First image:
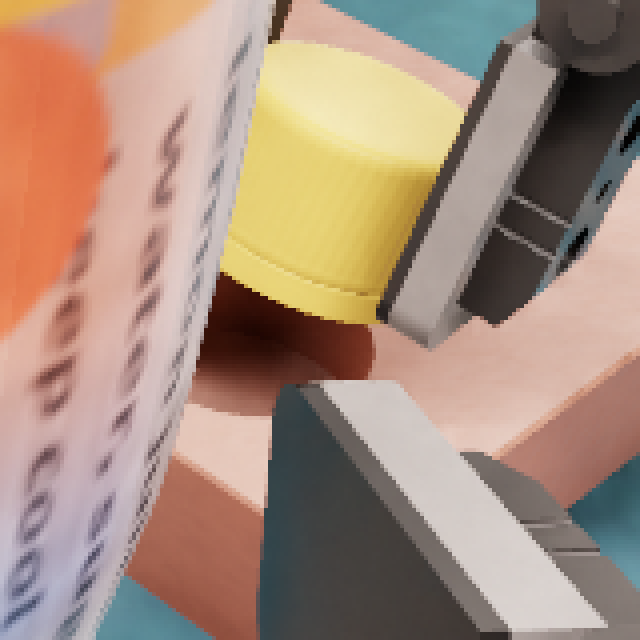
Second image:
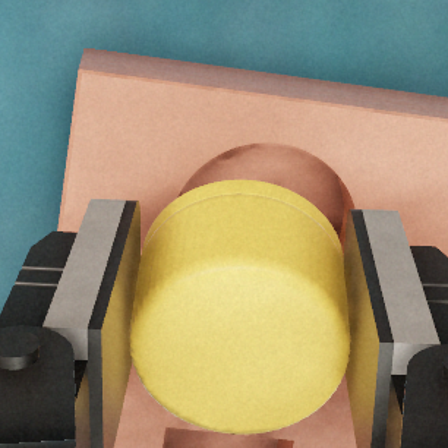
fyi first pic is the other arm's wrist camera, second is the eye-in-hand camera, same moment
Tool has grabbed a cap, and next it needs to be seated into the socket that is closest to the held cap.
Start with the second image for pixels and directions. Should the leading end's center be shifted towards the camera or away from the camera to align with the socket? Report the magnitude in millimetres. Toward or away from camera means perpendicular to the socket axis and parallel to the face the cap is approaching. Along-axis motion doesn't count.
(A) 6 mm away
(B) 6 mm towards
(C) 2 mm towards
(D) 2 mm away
D
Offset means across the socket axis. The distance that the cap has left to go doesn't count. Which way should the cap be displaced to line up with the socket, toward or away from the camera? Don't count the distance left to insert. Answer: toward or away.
away
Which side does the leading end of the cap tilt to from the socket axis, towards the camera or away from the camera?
towards
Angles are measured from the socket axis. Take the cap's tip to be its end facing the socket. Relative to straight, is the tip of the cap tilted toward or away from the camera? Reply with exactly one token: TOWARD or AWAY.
TOWARD
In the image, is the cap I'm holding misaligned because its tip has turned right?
Yes
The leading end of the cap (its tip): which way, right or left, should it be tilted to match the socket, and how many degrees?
Left, 11°
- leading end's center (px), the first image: [300, 250]
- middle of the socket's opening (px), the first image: [244, 333]
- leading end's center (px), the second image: [242, 267]
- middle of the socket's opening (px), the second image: [263, 235]
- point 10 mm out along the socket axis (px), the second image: [271, 256]
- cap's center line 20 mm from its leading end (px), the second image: [238, 354]
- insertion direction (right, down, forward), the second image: [-0.07, -0.20, 0.98]
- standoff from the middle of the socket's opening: 16 mm
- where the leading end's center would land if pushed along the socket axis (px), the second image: [232, 233]
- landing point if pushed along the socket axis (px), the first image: [279, 353]
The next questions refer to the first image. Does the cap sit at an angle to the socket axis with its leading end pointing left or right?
left
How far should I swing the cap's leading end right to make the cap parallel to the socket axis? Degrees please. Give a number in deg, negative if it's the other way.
12
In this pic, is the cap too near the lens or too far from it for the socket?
Too near
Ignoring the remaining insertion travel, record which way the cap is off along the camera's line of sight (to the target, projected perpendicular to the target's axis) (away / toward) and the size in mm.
Toward, 3 mm
